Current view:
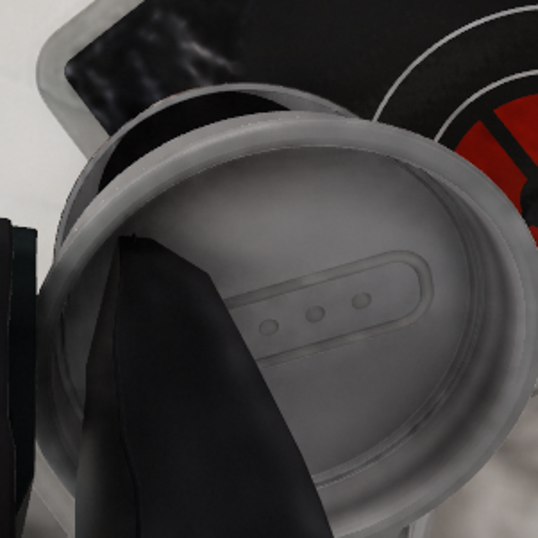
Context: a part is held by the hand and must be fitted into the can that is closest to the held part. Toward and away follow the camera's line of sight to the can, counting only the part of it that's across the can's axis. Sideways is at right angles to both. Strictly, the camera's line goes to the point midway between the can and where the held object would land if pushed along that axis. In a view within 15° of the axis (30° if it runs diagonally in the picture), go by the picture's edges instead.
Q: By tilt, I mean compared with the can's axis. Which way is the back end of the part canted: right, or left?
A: It's canted right.

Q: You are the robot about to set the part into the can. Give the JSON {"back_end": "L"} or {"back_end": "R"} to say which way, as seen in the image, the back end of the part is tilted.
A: {"back_end": "R"}

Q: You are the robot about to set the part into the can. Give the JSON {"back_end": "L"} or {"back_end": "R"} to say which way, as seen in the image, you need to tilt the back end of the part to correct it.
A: {"back_end": "L"}

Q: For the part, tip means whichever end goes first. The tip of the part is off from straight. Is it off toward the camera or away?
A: toward

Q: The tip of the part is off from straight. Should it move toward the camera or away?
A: away

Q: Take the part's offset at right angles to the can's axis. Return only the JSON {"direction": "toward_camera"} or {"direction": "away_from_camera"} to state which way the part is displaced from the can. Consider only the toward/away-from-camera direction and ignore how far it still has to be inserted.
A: {"direction": "away_from_camera"}

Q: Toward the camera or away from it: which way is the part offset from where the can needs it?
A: Away
